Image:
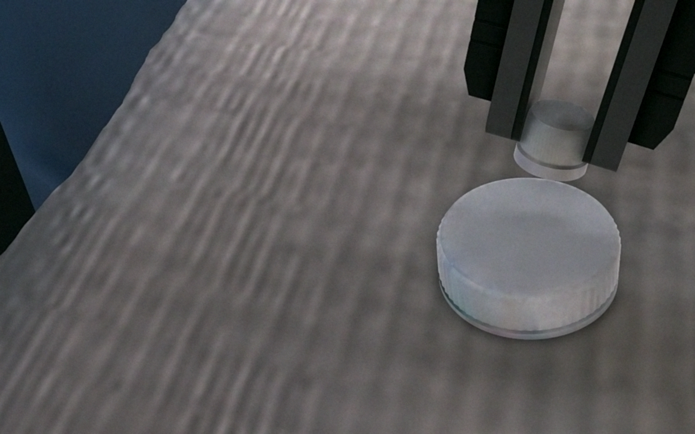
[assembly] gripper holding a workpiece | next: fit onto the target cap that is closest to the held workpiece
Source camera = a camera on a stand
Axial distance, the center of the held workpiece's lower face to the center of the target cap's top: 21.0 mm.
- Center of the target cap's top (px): x=527, y=231
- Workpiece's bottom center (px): x=549, y=161
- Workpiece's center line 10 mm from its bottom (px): x=562, y=116
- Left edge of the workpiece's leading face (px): x=513, y=154
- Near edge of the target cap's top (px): x=524, y=295
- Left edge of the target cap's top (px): x=438, y=228
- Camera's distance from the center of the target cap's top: 22.0 cm
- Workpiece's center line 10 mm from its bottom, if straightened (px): x=551, y=119
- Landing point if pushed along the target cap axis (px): x=546, y=240

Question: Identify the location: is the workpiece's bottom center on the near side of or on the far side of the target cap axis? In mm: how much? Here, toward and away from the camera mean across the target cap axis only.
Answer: 2.7 mm to the near side

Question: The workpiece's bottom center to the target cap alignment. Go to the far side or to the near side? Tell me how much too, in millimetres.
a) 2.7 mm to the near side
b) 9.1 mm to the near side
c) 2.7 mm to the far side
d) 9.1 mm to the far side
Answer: c

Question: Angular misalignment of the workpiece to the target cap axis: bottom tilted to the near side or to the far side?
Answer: Near side

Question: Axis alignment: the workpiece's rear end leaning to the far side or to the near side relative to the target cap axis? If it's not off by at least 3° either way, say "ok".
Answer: Far side

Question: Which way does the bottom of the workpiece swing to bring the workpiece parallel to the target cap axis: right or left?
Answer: Right

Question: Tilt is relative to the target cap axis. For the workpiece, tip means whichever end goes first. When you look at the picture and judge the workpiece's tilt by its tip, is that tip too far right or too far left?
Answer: The tip is too far left.
